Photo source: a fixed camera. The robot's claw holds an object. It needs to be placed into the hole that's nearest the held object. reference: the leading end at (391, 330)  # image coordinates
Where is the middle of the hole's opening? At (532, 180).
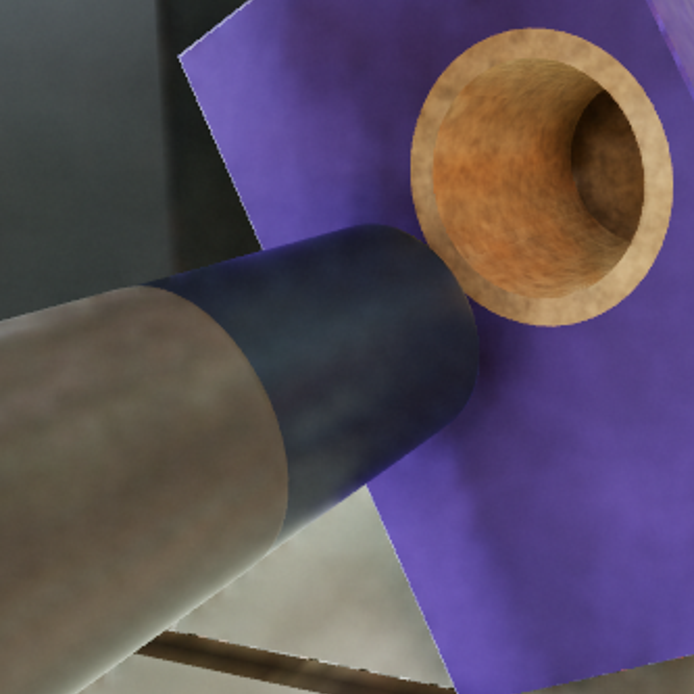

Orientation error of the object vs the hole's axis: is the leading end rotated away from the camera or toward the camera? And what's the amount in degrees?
toward, 3.7°
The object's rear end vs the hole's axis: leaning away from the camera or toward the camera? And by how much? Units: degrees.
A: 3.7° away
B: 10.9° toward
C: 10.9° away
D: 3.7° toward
A
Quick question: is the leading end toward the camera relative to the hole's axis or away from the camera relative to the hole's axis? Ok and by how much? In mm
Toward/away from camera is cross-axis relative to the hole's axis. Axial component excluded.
away, 15 mm
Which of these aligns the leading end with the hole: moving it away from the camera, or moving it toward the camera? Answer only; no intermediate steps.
toward
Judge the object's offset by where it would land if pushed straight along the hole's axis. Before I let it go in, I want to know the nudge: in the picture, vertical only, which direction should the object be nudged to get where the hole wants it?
Up
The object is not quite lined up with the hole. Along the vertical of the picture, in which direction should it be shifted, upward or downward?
Upward
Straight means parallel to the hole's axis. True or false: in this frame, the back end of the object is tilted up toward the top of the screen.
False
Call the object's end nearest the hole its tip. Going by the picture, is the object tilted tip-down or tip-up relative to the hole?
tip-up
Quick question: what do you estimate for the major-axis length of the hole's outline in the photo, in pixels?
242 px
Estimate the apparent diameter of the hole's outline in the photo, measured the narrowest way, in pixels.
209 px
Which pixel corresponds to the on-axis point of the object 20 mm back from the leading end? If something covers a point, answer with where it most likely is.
(202, 420)
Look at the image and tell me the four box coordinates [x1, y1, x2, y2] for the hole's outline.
[432, 57, 644, 298]
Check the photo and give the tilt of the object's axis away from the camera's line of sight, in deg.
49.6°
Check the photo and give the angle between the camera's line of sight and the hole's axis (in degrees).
32.3°
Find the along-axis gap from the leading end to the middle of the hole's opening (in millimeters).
12 mm
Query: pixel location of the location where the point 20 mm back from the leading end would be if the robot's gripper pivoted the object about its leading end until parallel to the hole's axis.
(208, 405)
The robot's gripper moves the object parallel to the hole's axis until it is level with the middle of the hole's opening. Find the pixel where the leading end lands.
(463, 300)
